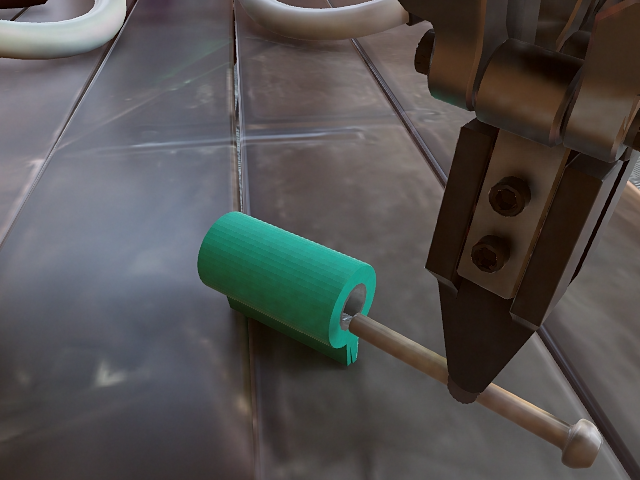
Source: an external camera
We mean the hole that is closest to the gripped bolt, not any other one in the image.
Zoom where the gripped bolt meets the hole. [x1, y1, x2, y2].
[270, 200, 480, 410]
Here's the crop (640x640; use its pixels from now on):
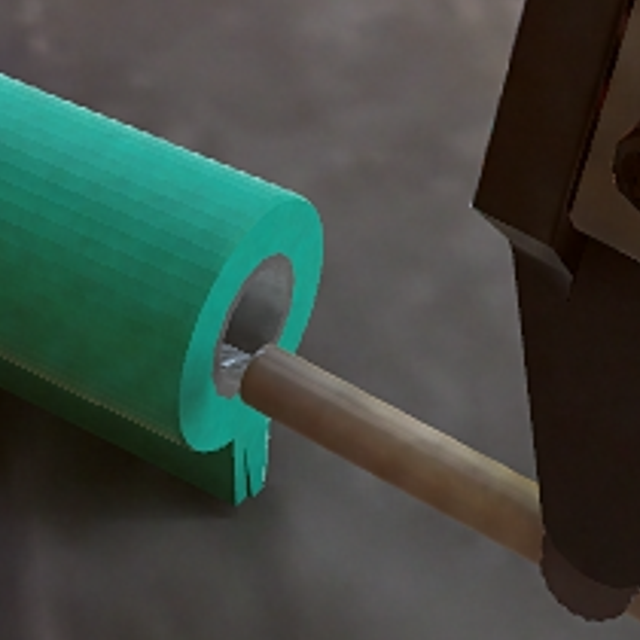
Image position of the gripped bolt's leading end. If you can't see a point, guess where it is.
(255, 371)
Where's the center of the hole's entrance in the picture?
(254, 325)
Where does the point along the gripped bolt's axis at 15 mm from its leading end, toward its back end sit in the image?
(432, 467)
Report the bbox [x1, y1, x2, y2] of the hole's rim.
[219, 267, 287, 384]
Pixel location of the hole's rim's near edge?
(231, 315)
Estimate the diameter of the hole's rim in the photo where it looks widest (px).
126 px
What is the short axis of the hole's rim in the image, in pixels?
47 px
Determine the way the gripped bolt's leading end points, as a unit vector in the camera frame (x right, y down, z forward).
[-0.81, -0.39, 0.45]
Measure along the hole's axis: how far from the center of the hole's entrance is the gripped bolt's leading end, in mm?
4 mm
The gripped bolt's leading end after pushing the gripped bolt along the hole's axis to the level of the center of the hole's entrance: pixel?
(212, 351)
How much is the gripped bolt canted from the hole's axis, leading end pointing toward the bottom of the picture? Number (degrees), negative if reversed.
-3
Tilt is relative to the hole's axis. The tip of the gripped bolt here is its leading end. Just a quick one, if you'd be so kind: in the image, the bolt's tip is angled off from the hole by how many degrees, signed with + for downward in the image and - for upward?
-3°
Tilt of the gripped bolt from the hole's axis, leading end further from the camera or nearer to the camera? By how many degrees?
nearer, 1 degree
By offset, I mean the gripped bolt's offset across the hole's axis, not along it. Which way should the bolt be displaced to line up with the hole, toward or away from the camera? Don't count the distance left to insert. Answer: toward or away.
away
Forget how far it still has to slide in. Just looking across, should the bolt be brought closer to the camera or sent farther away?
farther away
